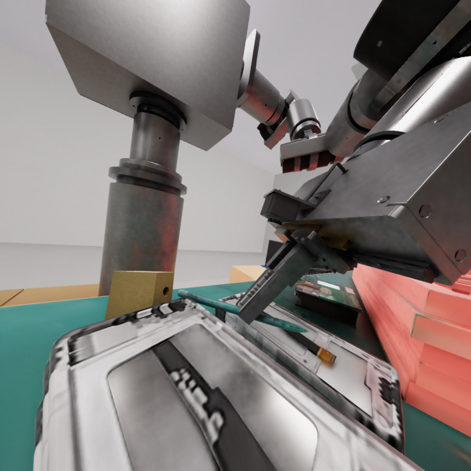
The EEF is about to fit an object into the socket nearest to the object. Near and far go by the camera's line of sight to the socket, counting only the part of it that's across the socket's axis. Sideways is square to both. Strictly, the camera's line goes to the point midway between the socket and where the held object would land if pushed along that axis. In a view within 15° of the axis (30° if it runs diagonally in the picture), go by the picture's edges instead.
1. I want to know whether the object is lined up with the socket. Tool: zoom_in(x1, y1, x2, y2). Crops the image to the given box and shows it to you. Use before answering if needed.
zoom_in(130, 220, 230, 320)
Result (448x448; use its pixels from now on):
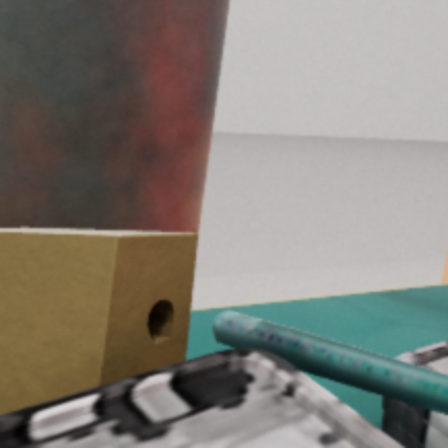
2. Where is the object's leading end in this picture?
(217, 324)
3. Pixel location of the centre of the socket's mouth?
(161, 320)
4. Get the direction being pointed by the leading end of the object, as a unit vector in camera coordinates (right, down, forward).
[-0.96, -0.21, 0.17]
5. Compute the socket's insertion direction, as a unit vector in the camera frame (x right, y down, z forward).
[-0.96, 0.04, 0.28]
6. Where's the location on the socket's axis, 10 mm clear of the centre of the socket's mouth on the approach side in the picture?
(202, 324)
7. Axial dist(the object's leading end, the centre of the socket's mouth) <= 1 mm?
no
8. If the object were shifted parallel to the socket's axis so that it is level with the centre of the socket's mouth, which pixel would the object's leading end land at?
(176, 321)
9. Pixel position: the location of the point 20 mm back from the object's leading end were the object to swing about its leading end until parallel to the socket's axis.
(301, 331)
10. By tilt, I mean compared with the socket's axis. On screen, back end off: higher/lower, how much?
Lower, 11°
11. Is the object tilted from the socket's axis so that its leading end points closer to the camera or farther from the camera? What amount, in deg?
12 deg closer
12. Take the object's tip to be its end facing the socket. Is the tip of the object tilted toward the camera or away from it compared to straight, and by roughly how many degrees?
Toward the camera, 12°
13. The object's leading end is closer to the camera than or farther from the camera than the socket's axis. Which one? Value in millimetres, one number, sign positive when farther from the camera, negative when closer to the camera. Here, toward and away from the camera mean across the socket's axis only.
4.8
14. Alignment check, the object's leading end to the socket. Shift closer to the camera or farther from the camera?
closer
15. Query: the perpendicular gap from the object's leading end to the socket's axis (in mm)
4.8
